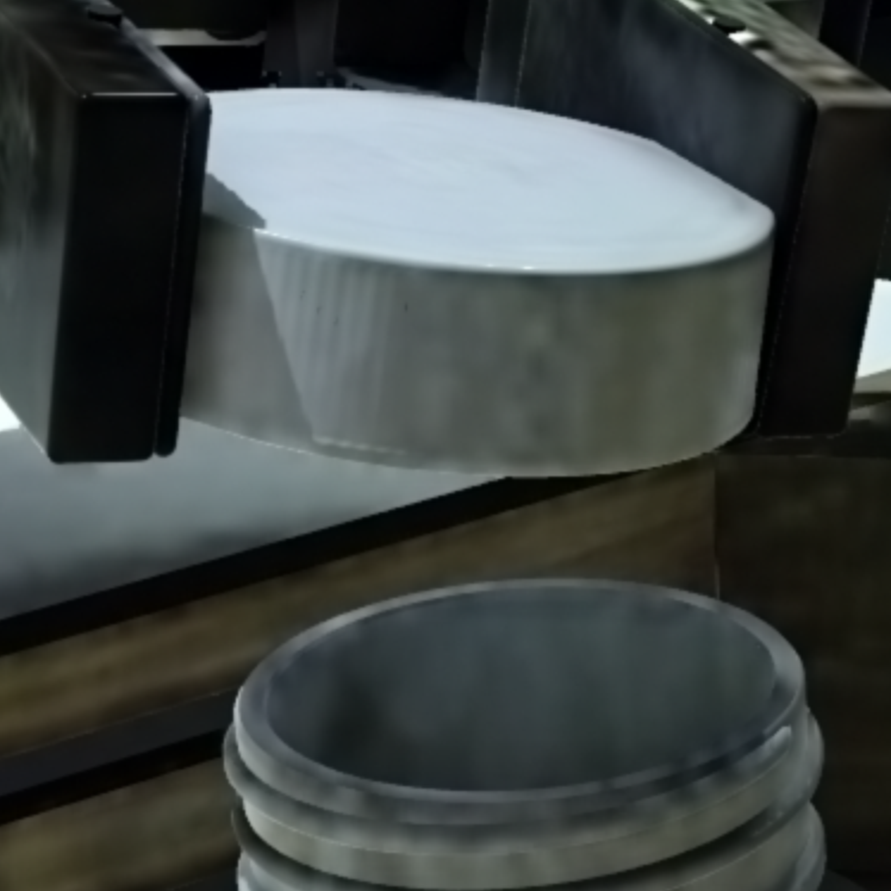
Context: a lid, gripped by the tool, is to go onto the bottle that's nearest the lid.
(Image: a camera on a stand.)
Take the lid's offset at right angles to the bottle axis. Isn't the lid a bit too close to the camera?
No
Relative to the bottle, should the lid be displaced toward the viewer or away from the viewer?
Toward the viewer
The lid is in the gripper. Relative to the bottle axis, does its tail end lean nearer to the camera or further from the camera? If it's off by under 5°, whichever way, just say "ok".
ok
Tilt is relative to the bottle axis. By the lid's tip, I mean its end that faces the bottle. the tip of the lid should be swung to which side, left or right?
right
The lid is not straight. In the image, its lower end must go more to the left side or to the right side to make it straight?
right
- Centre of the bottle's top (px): [522, 684]
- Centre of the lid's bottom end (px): [418, 366]
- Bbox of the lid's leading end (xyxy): [79, 268, 752, 478]
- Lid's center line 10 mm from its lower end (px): [436, 199]
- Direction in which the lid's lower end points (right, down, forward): [-0.12, 0.90, 0.42]
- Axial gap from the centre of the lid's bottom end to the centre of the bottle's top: 19.7 mm
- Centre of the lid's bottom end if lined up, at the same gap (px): [500, 374]
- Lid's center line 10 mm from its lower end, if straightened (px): [405, 200]
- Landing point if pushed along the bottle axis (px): [443, 673]
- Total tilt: 10°
